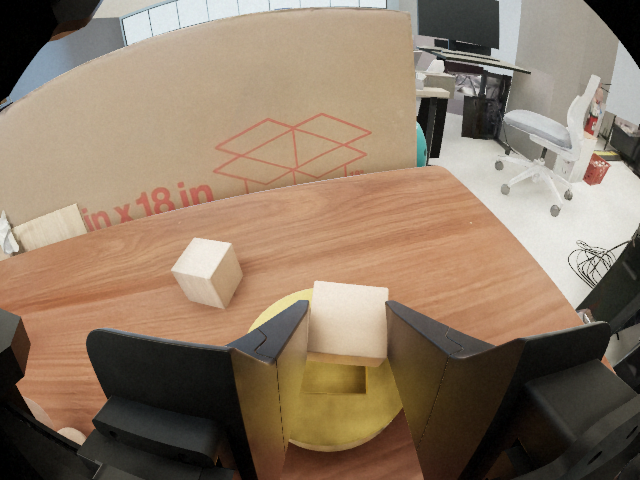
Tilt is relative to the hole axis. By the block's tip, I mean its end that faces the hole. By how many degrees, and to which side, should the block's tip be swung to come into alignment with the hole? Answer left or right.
3 degrees, right
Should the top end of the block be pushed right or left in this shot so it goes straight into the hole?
Left.
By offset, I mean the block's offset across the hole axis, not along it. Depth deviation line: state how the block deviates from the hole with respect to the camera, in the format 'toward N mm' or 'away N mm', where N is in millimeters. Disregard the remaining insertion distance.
away 7 mm
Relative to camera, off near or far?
Far
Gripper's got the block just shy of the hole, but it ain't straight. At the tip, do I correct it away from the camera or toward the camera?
Toward
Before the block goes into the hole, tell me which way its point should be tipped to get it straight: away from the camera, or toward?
Toward
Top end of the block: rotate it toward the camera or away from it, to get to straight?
Away
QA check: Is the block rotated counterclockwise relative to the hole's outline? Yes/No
No
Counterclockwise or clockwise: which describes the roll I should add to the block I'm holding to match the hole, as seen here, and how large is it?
Counterclockwise, 4°.
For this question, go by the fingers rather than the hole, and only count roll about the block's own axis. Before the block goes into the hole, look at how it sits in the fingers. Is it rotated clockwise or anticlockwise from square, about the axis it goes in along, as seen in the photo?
It's rotated clockwise from square.
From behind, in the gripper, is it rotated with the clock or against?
with
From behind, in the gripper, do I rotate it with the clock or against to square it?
against
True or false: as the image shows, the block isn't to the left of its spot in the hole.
True
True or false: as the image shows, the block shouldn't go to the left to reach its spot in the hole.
False
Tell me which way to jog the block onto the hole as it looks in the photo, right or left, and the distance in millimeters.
Left, 8 millimeters
